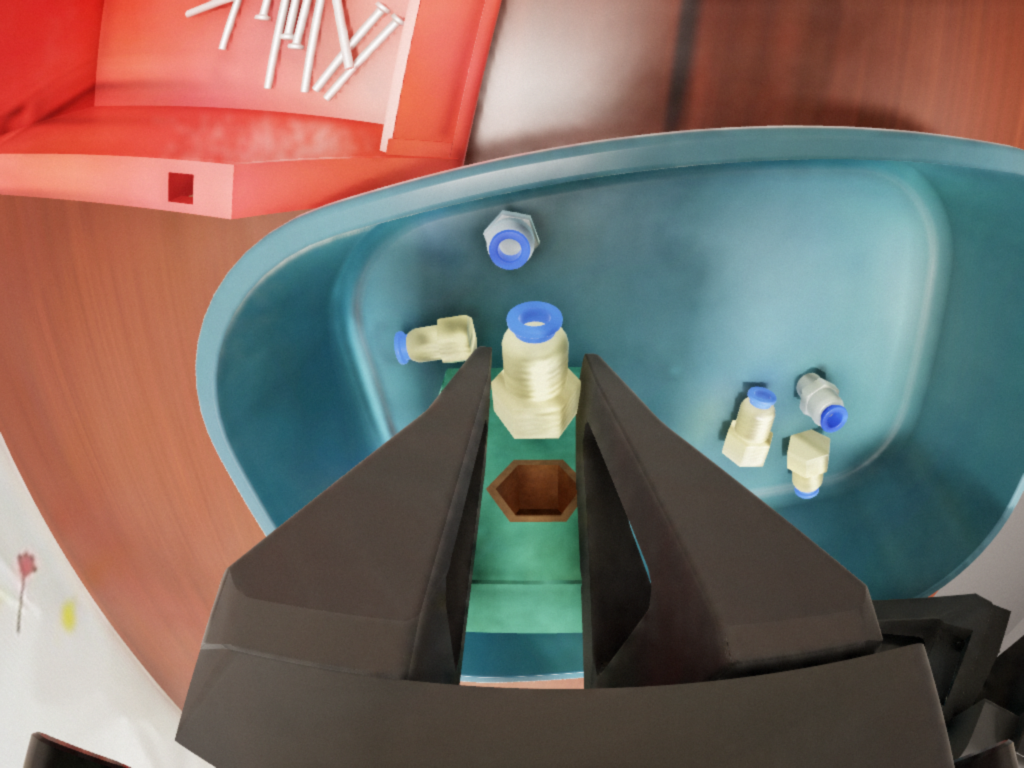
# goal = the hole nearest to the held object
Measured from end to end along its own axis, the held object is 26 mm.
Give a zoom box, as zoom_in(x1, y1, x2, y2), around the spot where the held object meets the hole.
zoom_in(400, 240, 770, 610)
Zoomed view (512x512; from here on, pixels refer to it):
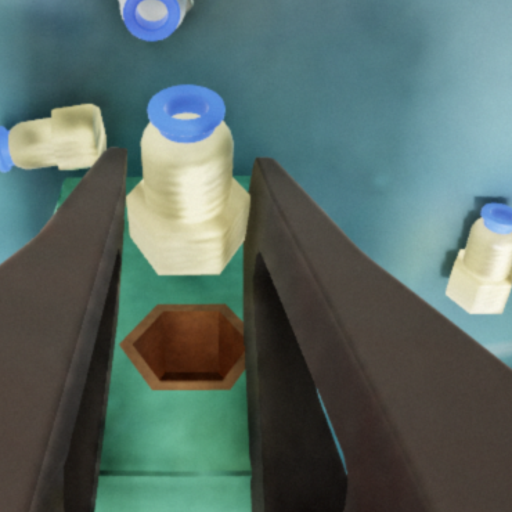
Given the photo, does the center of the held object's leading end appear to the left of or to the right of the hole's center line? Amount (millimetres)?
Left, 0.2 mm
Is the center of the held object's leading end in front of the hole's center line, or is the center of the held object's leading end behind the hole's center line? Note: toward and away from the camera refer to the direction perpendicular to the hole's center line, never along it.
Behind
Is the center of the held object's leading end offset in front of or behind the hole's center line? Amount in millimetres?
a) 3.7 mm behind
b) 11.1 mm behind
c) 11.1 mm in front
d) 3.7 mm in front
a
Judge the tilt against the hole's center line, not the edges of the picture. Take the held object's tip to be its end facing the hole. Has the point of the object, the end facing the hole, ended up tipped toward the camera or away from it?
Away from it
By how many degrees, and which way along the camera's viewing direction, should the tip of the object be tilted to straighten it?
12° toward the camera
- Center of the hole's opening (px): x=191, y=344
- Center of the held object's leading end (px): x=188, y=238
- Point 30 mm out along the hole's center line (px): x=189, y=193
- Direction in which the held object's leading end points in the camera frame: [0.05, 0.73, 0.68]
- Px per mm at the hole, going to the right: 5.8
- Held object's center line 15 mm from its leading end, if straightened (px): x=187, y=154
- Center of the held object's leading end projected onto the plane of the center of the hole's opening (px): x=190, y=330
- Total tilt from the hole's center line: 12°
